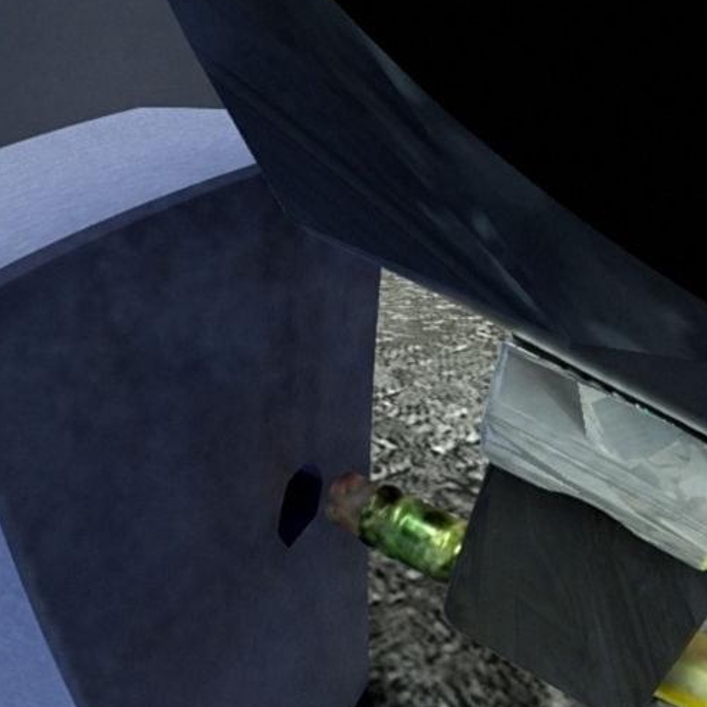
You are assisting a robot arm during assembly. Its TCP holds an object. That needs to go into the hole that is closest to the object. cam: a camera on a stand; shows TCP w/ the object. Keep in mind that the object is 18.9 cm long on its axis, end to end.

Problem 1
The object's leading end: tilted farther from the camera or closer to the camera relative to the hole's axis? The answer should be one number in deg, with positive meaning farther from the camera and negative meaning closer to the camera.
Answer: 7

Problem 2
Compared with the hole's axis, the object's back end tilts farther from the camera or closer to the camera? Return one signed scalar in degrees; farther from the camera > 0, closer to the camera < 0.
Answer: -7

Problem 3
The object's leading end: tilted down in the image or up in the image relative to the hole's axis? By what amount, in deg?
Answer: 9° up

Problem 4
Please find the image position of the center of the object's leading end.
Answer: (338, 494)

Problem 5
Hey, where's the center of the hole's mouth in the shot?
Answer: (301, 505)

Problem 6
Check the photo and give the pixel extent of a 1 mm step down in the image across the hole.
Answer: 8.7

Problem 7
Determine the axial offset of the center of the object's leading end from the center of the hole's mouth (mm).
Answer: 4

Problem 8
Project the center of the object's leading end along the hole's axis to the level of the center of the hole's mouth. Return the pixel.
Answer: (307, 485)

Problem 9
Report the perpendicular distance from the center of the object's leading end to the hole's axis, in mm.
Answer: 2
